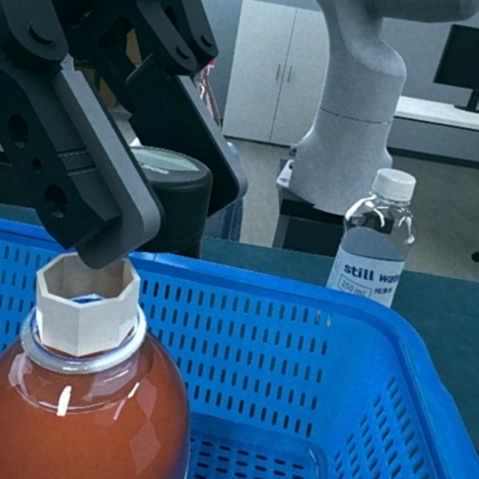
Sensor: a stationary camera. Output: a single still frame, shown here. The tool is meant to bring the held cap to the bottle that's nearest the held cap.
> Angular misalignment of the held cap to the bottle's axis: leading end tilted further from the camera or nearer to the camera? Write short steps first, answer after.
Leading end at (144, 224)
10 mm back along its center line: (150, 188)
If it were straight, that would be at (148, 189)
The difference has a component of 0.7 px further from the camera
At about 1.6 px/mm, that's 0.7 / 1.6 = 0.4 mm
Its rear end leans asin(0.4 / 10) = 2° that way, so its leading end points nearer to the camera
Answer: nearer
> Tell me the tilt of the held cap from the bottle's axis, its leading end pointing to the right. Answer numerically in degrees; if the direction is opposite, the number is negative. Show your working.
Leading end at (144, 224)
10 mm back along its center line: (150, 188)
If it were straight, that would be at (148, 189)
The difference has a component of 2.1 px to the right
At about 4.04 px/mm, that's 2.1 / 4.04 = 0.5 mm
Its rear end leans asin(0.5 / 10) = 3° that way, so its leading end points to the left
Answer: -3
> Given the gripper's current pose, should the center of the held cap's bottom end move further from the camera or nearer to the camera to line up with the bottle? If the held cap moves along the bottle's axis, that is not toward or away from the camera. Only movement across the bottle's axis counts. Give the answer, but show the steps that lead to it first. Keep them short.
Leading end at (144, 224), bottle at (89, 275)
Gap along the axis ≈ 12.9 mm
Pushed straight on, it lands at (140, 266)
Its miss has a component of 10.4 px further from the camera
Scale that way ≈ 2.2 px/mm
Offset = 10.4 / 2.2 = 4.7 mm
Answer: nearer
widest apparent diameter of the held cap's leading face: 121 px
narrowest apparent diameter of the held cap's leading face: 52 px
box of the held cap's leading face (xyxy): [83, 200, 202, 254]
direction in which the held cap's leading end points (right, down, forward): [-0.20, 0.93, 0.31]
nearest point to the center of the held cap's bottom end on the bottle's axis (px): (92, 231)
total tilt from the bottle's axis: 4°
